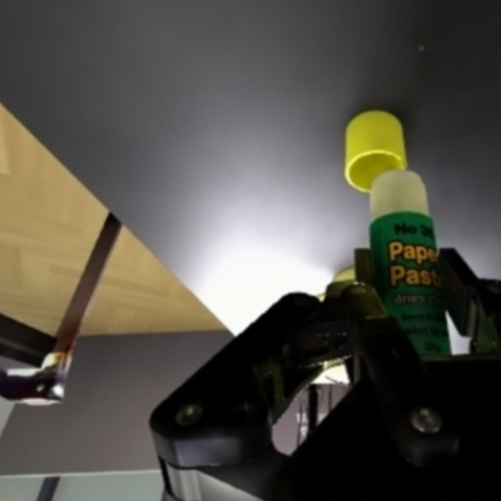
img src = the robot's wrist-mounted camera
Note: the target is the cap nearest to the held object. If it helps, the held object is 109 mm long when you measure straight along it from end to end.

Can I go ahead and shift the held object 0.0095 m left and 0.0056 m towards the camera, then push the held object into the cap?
No. Tilt the held object's tail end 7° towards the camera, pivoting on its leading end. Then make that move, and push it straight in.
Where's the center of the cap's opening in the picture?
(376, 173)
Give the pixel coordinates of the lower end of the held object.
(396, 183)
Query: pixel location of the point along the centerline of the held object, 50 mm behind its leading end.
(405, 278)
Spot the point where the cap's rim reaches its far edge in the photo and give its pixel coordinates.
(378, 190)
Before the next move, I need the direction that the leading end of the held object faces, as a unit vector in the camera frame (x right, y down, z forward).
[-0.02, -0.89, 0.45]
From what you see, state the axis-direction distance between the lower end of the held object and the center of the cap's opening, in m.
0.0032 m
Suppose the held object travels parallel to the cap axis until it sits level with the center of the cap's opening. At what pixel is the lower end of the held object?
(396, 178)
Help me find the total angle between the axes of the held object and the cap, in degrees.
7°
